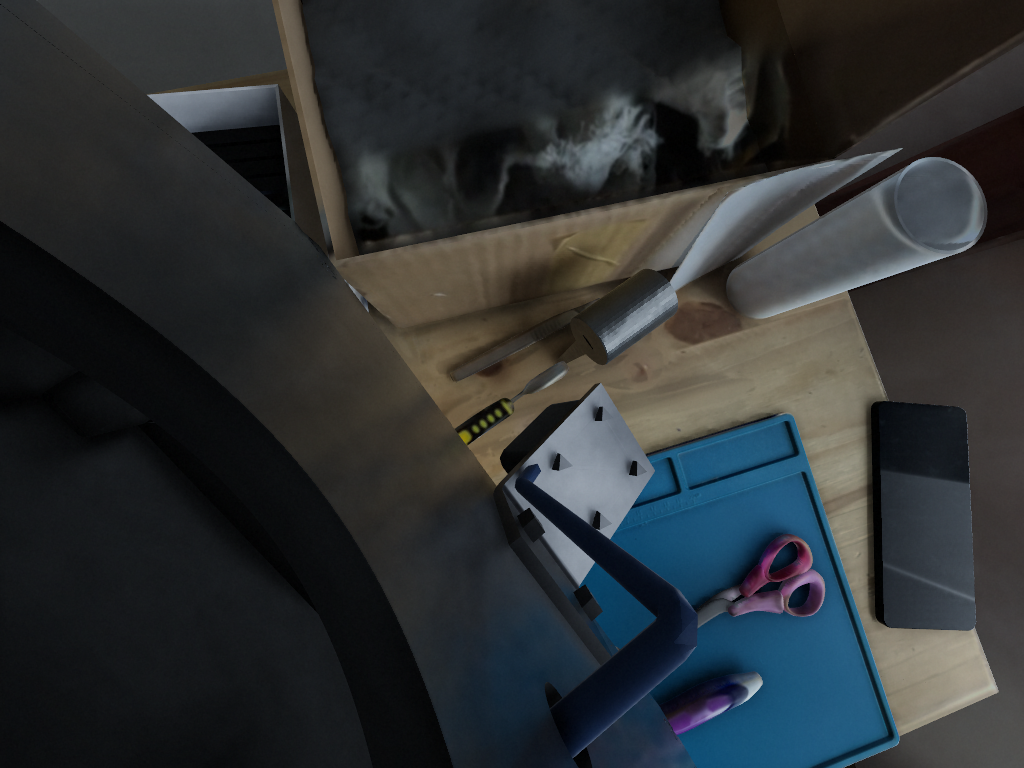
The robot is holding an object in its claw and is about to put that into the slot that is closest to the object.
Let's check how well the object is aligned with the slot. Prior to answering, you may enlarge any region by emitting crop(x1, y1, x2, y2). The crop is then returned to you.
crop(510, 300, 620, 410)
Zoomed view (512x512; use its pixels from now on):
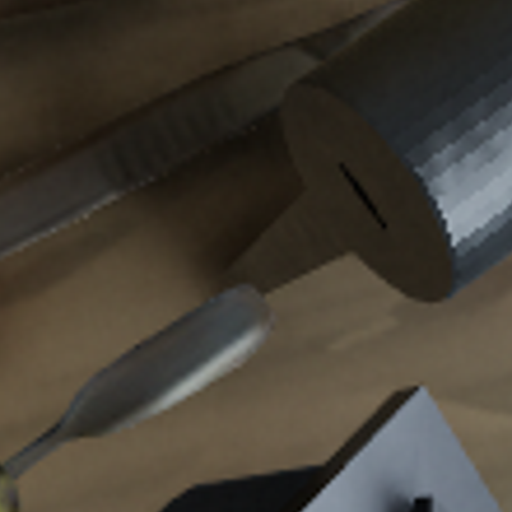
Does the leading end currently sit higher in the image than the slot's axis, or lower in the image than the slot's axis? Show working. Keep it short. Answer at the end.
Leading end at (266, 300), slot at (363, 195)
Gap along the axis ≈ 14.9 mm
Pushed straight in, it lands at (370, 225)
Its miss has a component of 29.0 px toward the bottom of the picture
Scale that way ≈ 8.93 px/mm
Offset = 29.0 / 8.93 = 3.2 mm
So: Lower
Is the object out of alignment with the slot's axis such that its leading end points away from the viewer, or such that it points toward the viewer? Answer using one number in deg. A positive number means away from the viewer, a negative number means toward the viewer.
0
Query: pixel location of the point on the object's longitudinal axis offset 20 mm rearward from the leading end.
(122, 402)
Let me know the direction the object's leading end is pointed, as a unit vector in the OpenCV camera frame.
[0.82, -0.57, 0.10]
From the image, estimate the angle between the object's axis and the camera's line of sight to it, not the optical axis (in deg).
75
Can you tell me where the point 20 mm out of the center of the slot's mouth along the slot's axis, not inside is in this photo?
(219, 298)
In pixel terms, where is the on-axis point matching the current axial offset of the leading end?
(256, 271)
